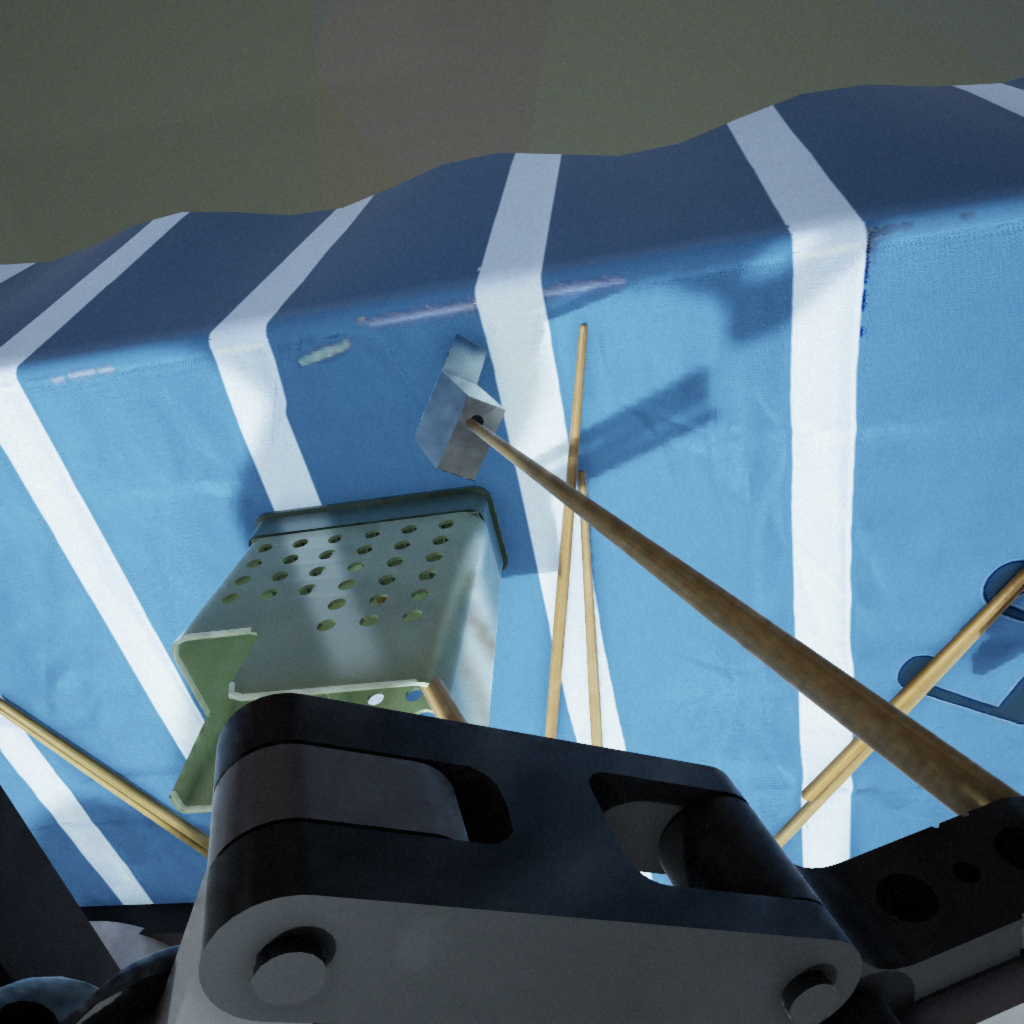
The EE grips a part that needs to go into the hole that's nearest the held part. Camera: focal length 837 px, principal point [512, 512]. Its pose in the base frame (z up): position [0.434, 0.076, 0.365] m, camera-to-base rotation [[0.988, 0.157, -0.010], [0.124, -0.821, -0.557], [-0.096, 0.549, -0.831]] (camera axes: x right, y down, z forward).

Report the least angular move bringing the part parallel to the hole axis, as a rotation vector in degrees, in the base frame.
[3, -2, -1]

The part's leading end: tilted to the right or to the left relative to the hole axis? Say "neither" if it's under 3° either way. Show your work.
Leading end at [468, 421]
50 mm back along its center line: [518, 458]
If it were straight, that would be at [513, 467]
The difference has a component of 5.6 px to the right
At about 2.84 px/mm, that's 5.6 / 2.84 = 2.0 mm
Its rear end leans asin(2.0 / 50) = 2° that way, so its leading end points to the left
=> neither

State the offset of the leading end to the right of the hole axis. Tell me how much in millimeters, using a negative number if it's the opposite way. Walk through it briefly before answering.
Leading end at [468, 421], hole at [476, 422]
Gap along the axis ≈ 2.4 mm
Pushed straight in, it lands at [466, 419]
Its miss has a component of 9.8 px to the left
Scale that way ≈ 2.48 px/mm
Offset = 9.8 / 2.48 = 4.0 mm
=> -4.0

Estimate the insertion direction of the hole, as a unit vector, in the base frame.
[-0.41, -0.19, -0.89]

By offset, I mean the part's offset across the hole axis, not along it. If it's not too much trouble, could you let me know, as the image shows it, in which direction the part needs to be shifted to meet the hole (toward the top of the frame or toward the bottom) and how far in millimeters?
Toward the bottom of the frame, 1.4 mm

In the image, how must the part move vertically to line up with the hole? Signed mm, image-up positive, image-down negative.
-1.4 mm

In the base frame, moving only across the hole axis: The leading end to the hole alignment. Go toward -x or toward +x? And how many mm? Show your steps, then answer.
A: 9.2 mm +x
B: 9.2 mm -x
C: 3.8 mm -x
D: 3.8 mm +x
Move to the right ≈ 4.0 mm, along [0.90, 0.06, -0.43]
Move toward the bottom of the picture ≈ 1.4 mm, along [0.14, -0.98, 0.15]
x: 4.0 × 0.9 + 1.4 × 0.14 = 3.8 mm
=> D

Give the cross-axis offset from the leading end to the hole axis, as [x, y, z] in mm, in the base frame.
[3.8, -1.1, -1.5]

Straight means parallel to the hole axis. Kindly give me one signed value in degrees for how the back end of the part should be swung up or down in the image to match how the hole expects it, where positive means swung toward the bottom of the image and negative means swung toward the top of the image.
+3°
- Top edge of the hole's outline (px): [476, 415]
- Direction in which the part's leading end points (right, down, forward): [-0.38, -0.34, 0.86]
